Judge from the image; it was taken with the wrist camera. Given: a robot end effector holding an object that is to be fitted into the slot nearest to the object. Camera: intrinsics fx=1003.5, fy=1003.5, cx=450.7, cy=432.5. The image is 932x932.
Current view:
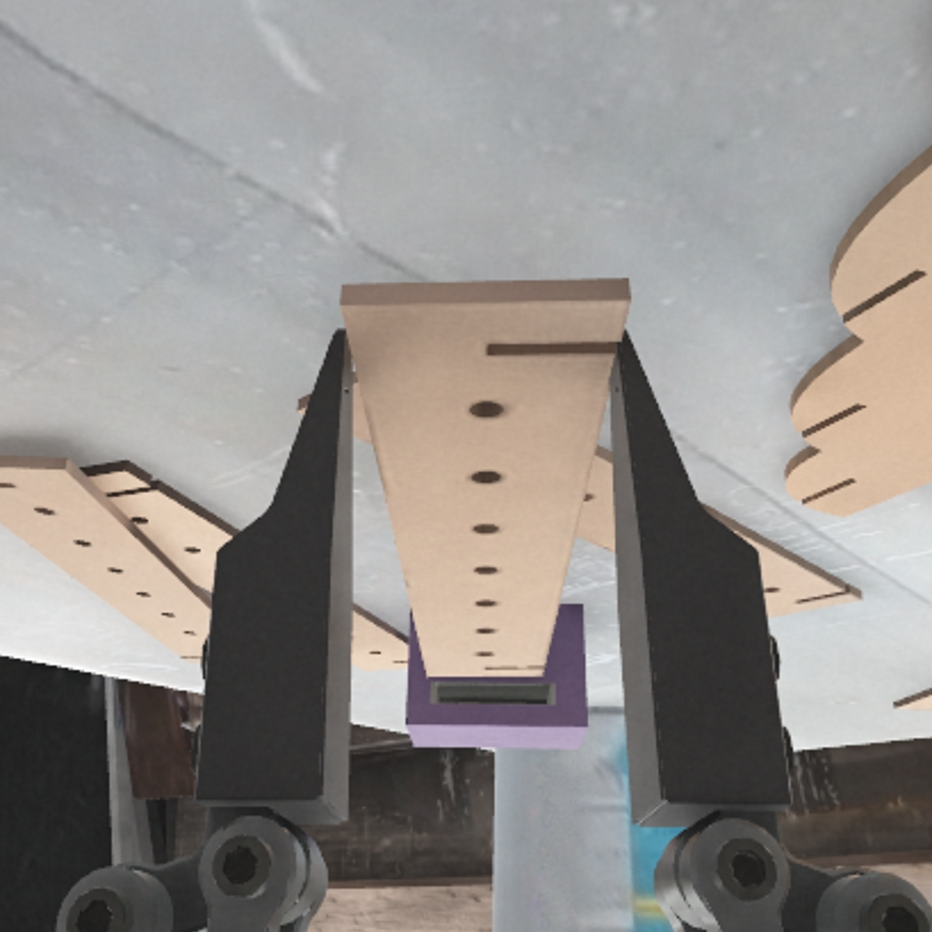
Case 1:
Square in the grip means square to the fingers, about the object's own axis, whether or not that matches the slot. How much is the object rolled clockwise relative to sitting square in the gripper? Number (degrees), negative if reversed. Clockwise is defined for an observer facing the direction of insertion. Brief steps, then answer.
Across its leading end, its midline runs from (427,671) to (542,670)
Square in the fingers, that would run from (427,671) to (542,671)
So it's rolled about 1° counterclockwise
Answer: -1
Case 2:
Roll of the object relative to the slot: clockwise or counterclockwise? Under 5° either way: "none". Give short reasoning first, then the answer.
Across its leading end, its midline runs from (427,671) to (542,670)
Matched to the slot, that would run from (427,670) to (542,672)
So it's rolled about 1° counterclockwise
Answer: none
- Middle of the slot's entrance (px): (492,693)
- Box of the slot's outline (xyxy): [435, 682, 551, 704]
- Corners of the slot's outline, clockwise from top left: (435,682), (550,684), (551,704), (435,702)
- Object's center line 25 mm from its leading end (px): (484,650)
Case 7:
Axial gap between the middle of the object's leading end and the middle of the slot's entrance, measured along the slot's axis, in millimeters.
Hard to tell from nearly end-on: roughly 17 to 52 mm. A side view would settle it.
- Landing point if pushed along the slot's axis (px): (485,694)
